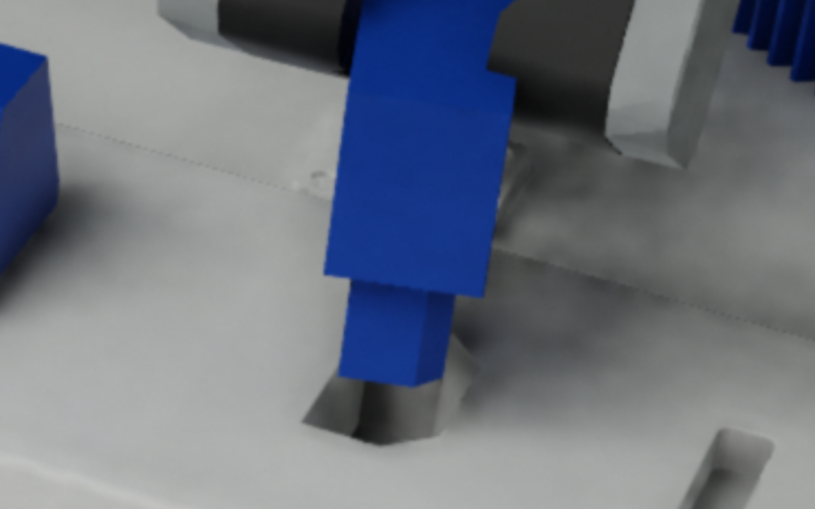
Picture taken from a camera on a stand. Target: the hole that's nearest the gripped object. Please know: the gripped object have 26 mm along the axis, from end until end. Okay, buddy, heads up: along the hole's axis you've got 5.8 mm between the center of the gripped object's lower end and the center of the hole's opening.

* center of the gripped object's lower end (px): [398, 326]
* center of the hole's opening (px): [395, 379]
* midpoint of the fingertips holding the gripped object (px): [418, 110]
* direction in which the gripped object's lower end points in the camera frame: [-0.13, 0.79, 0.60]
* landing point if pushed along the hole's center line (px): [388, 388]
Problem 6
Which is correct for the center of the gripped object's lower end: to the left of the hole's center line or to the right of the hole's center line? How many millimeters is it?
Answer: 0.5 mm left
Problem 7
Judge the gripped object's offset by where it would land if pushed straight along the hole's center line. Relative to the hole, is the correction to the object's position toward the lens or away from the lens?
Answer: Away from the lens
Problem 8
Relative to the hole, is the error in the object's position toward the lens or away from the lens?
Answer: Toward the lens
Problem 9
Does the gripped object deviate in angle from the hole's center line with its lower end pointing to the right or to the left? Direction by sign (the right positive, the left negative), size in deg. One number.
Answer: 1
